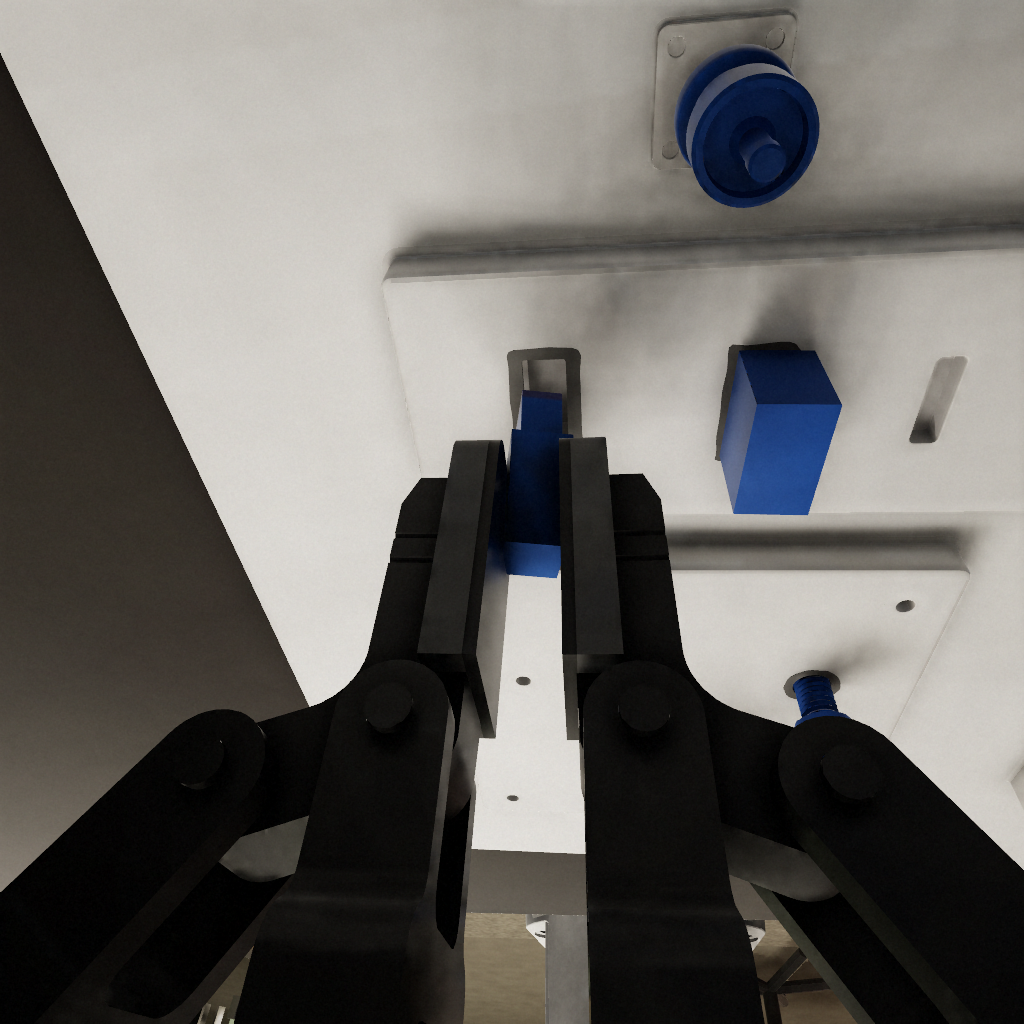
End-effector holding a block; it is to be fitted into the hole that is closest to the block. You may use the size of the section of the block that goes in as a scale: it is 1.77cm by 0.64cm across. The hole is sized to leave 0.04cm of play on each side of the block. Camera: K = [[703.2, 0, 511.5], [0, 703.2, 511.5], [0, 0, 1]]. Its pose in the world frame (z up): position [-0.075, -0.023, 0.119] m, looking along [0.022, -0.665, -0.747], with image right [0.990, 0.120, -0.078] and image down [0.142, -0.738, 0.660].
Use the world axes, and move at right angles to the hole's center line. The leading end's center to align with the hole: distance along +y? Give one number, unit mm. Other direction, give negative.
0

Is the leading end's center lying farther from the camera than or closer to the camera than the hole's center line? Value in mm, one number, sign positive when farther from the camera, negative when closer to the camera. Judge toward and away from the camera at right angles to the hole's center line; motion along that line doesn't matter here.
0

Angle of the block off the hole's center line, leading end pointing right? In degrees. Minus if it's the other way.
-3

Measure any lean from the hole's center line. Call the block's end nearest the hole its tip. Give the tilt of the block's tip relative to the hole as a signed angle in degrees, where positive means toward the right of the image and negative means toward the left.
-3°

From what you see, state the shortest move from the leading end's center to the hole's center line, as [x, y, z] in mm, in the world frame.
[1.6, 0.5, 0.0]

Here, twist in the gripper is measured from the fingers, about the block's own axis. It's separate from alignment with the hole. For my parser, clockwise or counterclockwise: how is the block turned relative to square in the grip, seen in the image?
clockwise

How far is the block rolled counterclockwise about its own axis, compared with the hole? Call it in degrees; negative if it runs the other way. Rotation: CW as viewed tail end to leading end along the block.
-11

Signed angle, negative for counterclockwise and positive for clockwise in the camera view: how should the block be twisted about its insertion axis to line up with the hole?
-11°

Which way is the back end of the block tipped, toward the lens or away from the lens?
Away from the lens

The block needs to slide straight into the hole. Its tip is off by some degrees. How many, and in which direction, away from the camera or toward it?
14 degrees, toward the camera.
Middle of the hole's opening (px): (546, 409)
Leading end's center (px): (535, 428)
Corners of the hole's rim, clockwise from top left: (521, 360), (565, 358), (568, 454), (529, 454)
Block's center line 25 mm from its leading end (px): (532, 555)
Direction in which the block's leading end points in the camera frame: [0.04, -0.82, 0.57]
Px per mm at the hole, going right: 5.7
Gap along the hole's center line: 6 mm
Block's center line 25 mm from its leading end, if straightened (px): (525, 529)
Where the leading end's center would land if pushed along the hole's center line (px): (536, 410)
